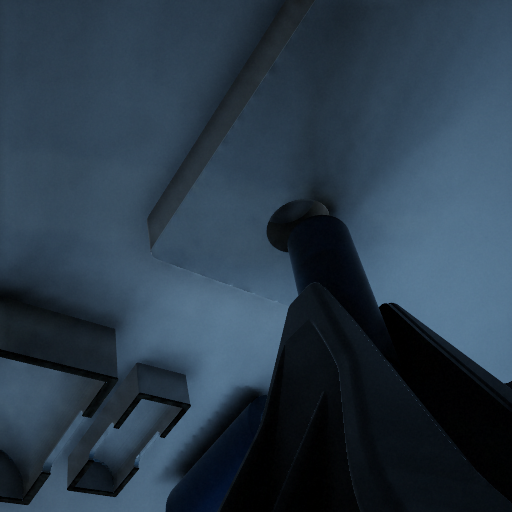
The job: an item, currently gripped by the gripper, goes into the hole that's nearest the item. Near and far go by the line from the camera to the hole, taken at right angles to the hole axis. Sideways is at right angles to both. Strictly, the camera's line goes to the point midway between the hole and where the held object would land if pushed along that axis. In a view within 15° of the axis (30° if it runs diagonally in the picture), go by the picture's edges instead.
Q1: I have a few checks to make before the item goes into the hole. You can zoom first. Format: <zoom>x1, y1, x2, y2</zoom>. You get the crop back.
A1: <zoom>230, 150, 400, 320</zoom>
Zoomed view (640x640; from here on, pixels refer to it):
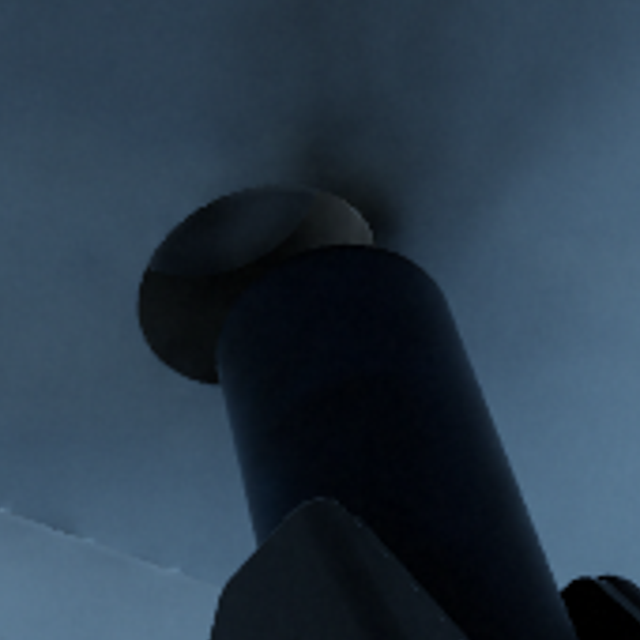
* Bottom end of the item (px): (334, 343)
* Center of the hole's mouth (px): (259, 289)
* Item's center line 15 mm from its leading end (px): (374, 476)
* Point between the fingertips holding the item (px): (416, 575)
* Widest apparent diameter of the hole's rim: 246 px
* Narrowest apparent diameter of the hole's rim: 188 px
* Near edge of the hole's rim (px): (217, 200)
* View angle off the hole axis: 40.1°
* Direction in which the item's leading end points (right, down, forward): [-0.08, -0.56, 0.82]
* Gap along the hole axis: 8.2 mm
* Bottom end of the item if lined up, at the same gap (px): (291, 361)
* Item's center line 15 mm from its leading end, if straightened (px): (403, 490)
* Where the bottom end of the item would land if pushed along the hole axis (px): (300, 271)
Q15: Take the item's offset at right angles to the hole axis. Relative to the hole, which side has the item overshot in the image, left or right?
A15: Right
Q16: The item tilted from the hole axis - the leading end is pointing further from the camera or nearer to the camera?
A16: Further
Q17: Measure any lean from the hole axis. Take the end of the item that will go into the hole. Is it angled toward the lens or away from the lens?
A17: Away from the lens
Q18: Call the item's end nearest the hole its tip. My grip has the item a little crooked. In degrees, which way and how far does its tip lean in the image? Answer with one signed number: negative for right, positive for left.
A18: -5.0°
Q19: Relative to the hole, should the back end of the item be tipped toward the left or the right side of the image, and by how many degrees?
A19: Toward the right side, 5.0 degrees
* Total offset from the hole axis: 3.1 mm
